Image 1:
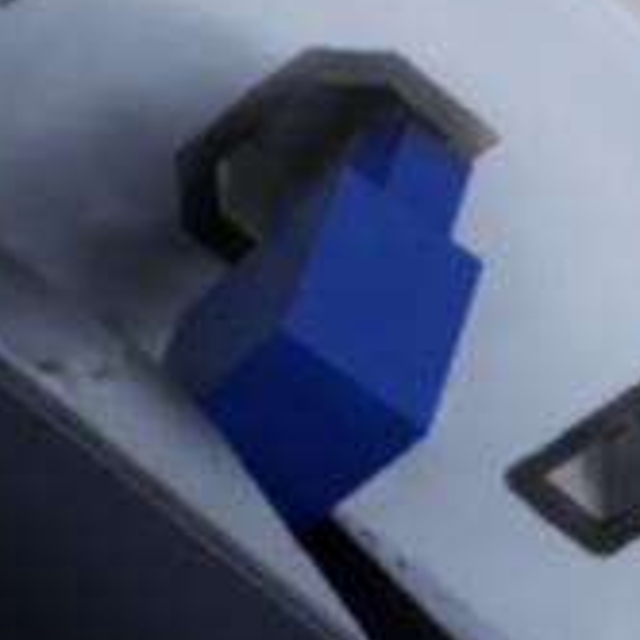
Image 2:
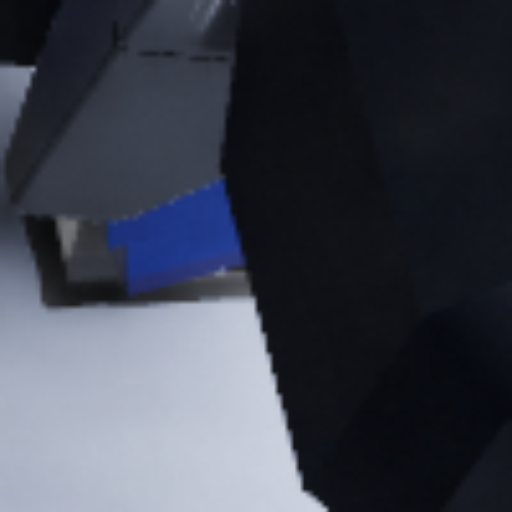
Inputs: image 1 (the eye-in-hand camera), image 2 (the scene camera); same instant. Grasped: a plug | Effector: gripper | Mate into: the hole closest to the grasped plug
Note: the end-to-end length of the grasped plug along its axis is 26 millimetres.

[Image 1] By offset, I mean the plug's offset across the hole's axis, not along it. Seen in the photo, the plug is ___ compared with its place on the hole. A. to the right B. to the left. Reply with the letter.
A

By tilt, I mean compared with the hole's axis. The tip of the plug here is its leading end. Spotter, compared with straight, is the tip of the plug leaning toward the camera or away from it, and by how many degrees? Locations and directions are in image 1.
Toward the camera, 6°

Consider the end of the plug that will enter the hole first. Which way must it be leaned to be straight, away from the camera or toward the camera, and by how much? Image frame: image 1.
Away from the camera, 6°

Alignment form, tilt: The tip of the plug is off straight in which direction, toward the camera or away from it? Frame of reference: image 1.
The tip is off straight by 6° toward the camera.

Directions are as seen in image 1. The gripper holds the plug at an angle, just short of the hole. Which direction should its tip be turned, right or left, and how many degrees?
Left, 8 degrees

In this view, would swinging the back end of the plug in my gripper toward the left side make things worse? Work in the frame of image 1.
Yes
